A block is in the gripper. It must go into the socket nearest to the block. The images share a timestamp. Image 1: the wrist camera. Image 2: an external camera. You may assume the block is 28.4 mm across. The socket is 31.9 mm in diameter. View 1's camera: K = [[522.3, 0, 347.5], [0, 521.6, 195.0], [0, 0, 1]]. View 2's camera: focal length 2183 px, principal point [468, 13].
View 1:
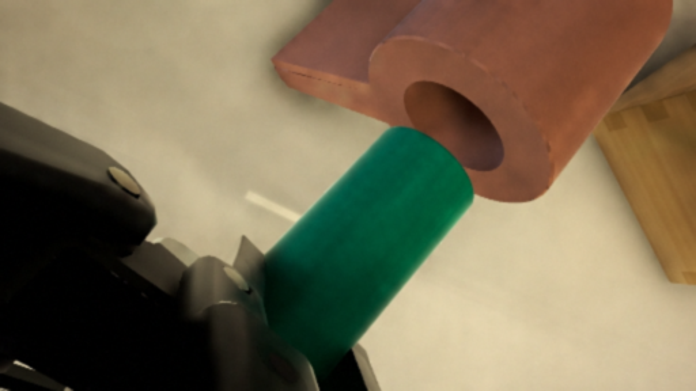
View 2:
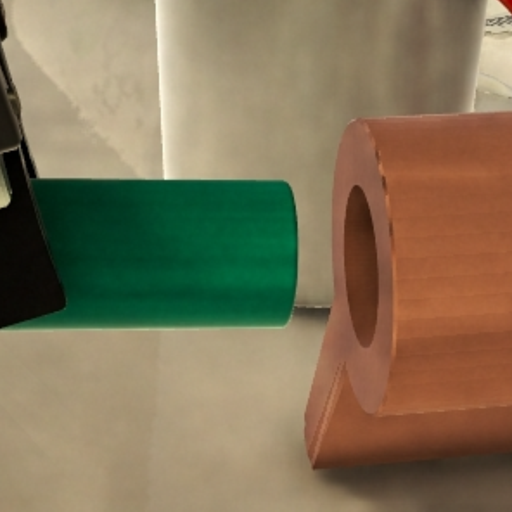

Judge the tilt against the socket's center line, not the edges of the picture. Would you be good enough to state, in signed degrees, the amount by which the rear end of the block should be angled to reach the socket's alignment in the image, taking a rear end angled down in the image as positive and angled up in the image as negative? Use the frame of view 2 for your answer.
+3.6°

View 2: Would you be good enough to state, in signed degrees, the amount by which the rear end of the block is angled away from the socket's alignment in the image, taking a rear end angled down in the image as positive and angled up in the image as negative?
-3.6°

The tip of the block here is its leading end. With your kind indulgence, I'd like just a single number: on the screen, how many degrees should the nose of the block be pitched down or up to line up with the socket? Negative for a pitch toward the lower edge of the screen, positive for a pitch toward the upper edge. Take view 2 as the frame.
+3.6°

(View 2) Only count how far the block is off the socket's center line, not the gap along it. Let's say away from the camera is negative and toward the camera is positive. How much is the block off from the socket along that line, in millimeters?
+3 mm

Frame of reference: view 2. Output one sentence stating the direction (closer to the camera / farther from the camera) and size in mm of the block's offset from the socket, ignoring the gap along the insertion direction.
The block is 3 mm closer to the camera.

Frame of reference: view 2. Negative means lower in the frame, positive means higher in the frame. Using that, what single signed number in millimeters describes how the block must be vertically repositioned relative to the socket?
-3 mm
